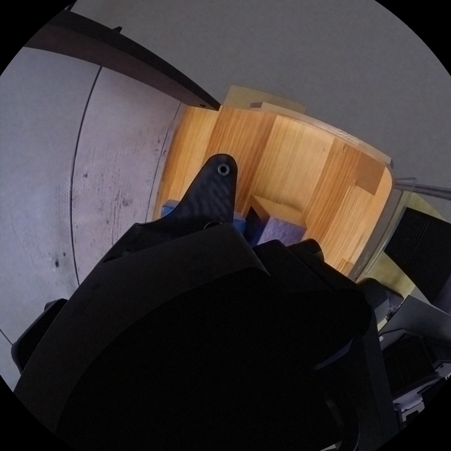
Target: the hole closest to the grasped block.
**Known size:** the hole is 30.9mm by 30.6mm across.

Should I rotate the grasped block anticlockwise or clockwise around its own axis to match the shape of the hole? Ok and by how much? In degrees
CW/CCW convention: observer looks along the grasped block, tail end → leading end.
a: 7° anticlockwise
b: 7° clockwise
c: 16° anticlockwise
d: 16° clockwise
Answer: b
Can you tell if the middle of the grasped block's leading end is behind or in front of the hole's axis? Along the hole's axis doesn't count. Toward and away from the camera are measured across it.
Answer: behind
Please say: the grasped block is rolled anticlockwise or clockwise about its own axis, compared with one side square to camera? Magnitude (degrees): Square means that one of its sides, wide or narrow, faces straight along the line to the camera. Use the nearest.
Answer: 17° clockwise
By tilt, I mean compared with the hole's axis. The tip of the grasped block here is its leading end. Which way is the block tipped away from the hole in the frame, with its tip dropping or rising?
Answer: rising
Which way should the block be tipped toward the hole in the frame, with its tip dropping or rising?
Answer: dropping
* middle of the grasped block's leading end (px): (239, 233)
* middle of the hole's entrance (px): (248, 230)
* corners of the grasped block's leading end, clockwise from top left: (239, 212), (248, 222), (238, 257), (231, 242)
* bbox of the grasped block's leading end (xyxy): [231, 212, 248, 257]
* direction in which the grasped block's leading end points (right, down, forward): [0.96, 0.19, 0.20]
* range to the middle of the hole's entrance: 14.0 cm
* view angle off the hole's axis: 70°
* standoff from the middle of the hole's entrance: 3 mm
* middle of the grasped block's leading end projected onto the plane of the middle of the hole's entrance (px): (242, 234)
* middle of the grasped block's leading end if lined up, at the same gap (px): (244, 229)
